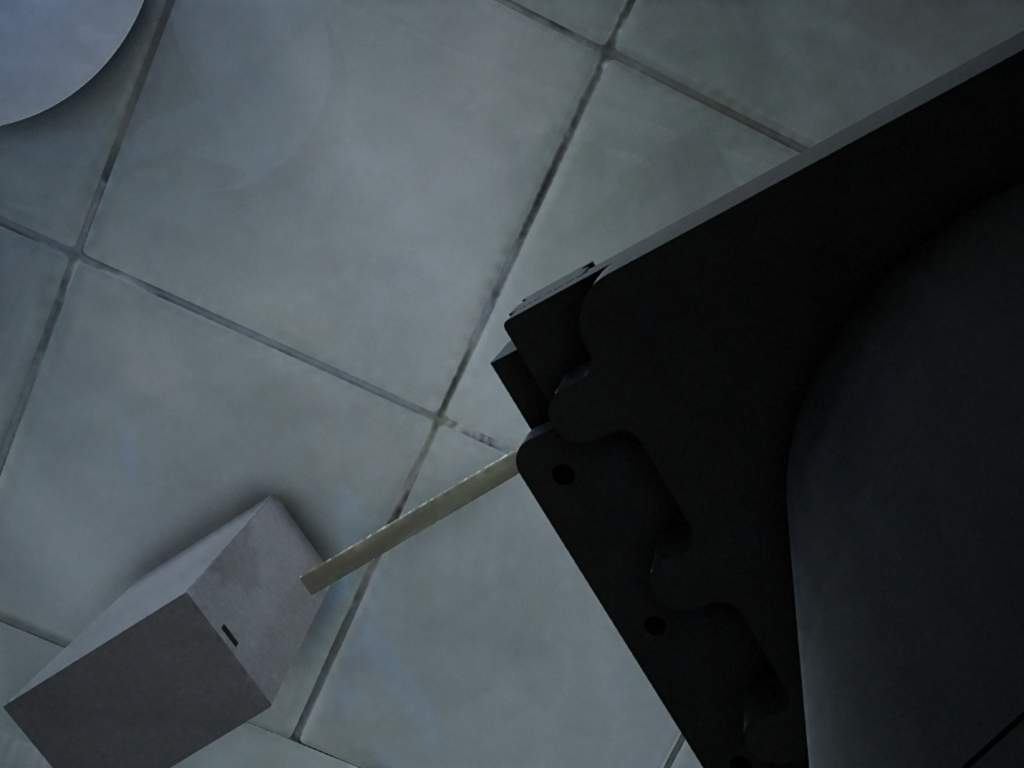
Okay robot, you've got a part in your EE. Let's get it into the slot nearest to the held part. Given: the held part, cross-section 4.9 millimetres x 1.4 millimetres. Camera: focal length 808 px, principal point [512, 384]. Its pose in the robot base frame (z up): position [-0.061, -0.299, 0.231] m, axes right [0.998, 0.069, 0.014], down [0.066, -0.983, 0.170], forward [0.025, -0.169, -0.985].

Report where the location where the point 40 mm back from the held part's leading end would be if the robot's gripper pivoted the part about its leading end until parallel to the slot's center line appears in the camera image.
[458, 491]
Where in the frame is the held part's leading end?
[306, 585]
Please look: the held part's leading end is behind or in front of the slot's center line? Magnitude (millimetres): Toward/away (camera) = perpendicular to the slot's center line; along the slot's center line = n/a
Behind, 1.9 mm
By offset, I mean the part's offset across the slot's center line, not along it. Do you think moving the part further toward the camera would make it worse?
No
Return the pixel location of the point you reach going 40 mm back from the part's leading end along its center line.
[461, 494]
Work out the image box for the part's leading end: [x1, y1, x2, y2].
[299, 575, 312, 595]
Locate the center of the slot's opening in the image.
[229, 635]
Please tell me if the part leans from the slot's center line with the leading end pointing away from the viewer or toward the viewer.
Toward
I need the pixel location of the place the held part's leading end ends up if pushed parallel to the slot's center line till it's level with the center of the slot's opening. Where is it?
[232, 631]
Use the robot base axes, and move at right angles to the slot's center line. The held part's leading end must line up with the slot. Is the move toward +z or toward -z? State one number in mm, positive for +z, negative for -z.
2.0
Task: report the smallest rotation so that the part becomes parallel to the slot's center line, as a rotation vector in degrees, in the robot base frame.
[1, -1, 1]
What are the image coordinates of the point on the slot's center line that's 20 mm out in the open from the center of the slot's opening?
[305, 589]
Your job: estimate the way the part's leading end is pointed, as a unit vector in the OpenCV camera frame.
[-0.86, 0.51, 0.05]
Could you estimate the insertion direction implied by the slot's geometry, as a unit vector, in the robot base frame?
[-0.81, -0.59, 0.00]
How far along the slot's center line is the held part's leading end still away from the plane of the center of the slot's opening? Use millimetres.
19.7 mm
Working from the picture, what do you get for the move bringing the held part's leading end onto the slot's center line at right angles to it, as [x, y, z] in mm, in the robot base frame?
[0.0, 0.0, 2.0]
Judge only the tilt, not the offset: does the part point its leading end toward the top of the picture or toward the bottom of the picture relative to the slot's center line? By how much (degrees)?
Up, 1°
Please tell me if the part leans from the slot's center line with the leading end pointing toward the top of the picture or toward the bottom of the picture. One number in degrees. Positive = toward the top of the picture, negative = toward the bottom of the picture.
1
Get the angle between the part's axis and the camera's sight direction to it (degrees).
68°
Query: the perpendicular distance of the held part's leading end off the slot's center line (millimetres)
2.0 mm
